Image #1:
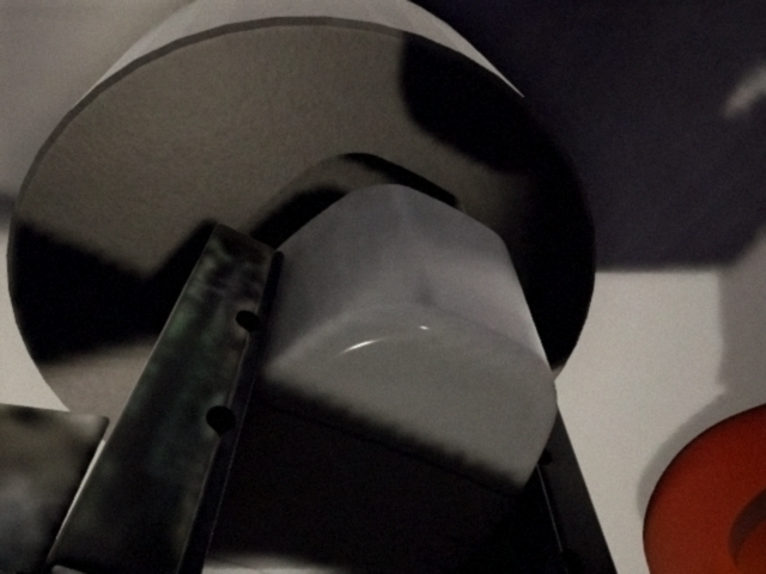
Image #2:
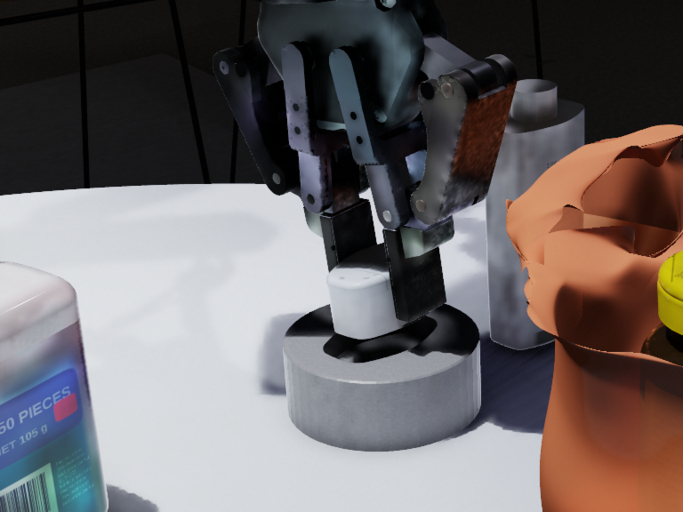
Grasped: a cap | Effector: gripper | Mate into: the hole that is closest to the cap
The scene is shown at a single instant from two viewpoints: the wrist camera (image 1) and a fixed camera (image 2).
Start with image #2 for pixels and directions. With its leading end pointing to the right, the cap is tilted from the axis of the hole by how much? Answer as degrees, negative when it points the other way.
5
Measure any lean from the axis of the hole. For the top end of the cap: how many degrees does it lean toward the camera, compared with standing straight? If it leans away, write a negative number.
-2°
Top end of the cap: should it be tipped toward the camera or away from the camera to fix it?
toward
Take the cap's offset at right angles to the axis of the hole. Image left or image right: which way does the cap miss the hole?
Image right
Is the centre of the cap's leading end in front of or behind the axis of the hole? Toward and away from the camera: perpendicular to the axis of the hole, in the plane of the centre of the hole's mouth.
Behind
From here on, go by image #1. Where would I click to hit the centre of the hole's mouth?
[319, 322]
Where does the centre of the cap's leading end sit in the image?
[346, 356]
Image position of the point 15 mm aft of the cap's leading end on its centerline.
[342, 453]
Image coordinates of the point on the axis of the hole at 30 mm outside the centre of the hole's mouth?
[327, 515]
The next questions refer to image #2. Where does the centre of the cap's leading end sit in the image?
[388, 313]
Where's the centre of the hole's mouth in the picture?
[380, 335]
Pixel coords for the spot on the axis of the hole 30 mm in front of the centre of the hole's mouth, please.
[377, 265]
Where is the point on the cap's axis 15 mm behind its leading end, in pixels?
[383, 277]
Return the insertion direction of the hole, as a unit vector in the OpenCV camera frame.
[0.06, 0.92, 0.40]
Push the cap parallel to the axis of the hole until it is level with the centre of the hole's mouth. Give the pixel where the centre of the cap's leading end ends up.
[389, 334]
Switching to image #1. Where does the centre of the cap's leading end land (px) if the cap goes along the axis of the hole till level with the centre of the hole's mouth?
[342, 311]
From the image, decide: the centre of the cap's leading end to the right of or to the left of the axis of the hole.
Right
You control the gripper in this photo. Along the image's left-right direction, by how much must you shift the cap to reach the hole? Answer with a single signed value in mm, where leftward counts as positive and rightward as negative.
+3.2 mm
